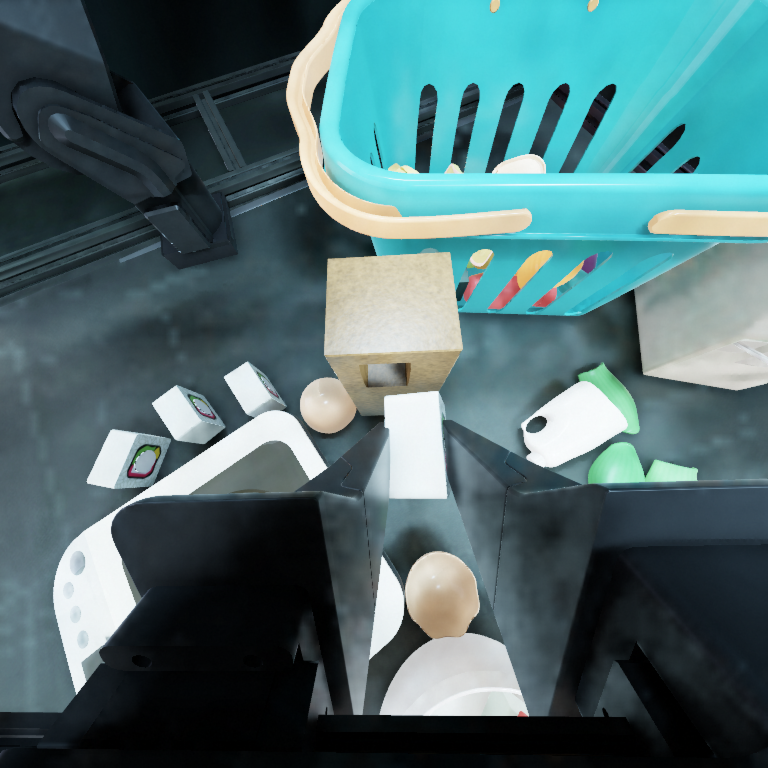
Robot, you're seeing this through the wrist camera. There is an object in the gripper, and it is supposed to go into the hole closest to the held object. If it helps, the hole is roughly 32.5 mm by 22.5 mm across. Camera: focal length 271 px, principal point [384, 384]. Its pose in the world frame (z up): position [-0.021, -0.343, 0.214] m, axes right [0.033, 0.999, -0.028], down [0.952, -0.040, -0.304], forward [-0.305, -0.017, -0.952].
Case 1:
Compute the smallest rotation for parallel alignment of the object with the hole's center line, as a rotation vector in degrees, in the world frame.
[0, -3, 0]

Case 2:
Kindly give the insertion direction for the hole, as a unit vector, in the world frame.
[-1.00, 0.00, 0.00]

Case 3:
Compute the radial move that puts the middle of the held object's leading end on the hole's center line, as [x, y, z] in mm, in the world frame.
[0.0, -12.7, -10.9]

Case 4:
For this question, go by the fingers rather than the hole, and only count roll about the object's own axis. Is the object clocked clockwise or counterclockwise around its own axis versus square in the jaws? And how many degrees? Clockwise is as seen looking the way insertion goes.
13° counterclockwise

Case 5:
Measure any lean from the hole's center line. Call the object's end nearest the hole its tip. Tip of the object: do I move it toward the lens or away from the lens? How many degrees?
Away from the lens, 3°

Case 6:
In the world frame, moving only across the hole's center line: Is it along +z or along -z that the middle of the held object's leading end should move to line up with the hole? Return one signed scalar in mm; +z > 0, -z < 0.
-10.9

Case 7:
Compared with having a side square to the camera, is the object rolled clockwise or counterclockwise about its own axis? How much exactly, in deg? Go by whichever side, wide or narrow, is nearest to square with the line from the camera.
9° counterclockwise

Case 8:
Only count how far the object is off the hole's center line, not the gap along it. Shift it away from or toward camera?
Away

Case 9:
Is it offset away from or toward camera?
Toward

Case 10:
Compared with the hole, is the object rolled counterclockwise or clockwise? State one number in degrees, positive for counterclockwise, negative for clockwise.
14

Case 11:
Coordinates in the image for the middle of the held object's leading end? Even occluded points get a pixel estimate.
[417, 400]

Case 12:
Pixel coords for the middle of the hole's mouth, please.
[386, 376]

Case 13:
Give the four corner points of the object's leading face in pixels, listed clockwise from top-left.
[383, 395], [437, 389], [444, 404], [401, 408]

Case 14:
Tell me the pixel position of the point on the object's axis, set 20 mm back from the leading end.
[420, 449]

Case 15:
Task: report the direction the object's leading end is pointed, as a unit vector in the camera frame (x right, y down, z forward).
[-0.03, -0.97, 0.26]

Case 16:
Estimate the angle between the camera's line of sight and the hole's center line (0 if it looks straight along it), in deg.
71

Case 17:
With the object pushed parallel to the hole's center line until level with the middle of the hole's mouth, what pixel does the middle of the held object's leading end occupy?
[414, 367]

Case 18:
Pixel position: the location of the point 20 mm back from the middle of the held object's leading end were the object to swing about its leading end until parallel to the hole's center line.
[420, 449]
